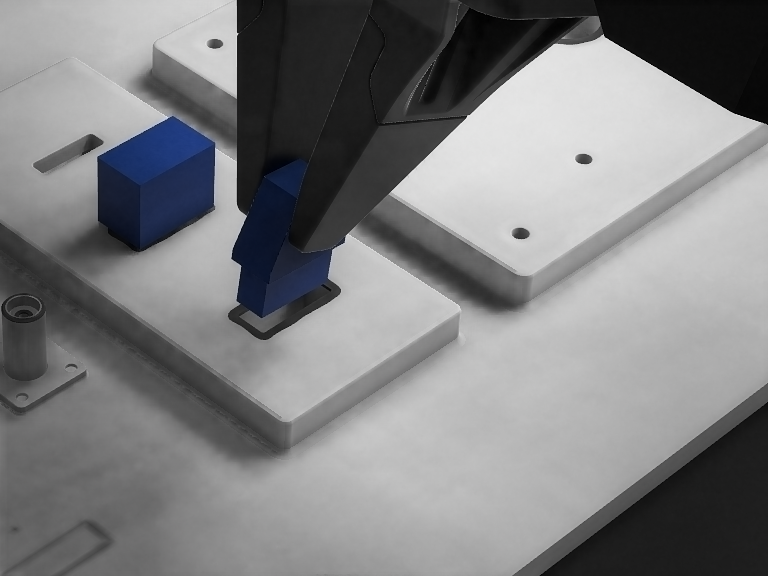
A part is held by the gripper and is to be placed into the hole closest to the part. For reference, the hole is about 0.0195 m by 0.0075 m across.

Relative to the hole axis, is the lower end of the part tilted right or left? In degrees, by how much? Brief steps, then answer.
Lower end at (282, 291)
20 mm back along its center line: (295, 207)
If it were straight, that would be at (286, 208)
The difference has a component of 9.1 px right
At about 5.37 px/mm, that's 9.1 / 5.37 = 1.7 mm
Its top leans asin(1.7 / 20) = 5° that way, so its lower end points left
Answer: Left, 5 degrees

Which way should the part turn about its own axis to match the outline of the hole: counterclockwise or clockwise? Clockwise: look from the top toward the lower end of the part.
Clockwise

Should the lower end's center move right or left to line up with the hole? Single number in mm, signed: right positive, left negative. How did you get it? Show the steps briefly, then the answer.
Lower end at (282, 291), hole at (285, 302)
Gap along the axis ≈ 11.0 mm
Pushed straight in, it lands at (280, 334)
Its miss has a component of 3.6 px left
Scale that way ≈ 5.13 px/mm
Offset = 3.6 / 5.13 = 0.7 mm
Answer: 0.7

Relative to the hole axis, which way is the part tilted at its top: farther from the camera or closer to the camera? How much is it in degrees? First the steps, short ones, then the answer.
If it were straight, the part would be seen about 50° from end-on
It's seen about 52° from end-on
Its top leans 52 - 50 = 2° farther from the camera, so its lower end points closer to the camera
Answer: Farther, 2 degrees

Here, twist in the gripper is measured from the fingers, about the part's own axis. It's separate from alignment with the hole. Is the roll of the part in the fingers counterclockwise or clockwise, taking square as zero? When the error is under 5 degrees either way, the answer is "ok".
ok

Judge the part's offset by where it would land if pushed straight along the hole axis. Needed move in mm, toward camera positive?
-9.7 mm

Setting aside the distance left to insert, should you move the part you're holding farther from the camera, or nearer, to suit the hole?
Farther
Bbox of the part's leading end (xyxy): [235, 264, 327, 318]
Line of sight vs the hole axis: 50 degrees
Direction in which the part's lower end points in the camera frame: [-0.15, 0.78, 0.60]
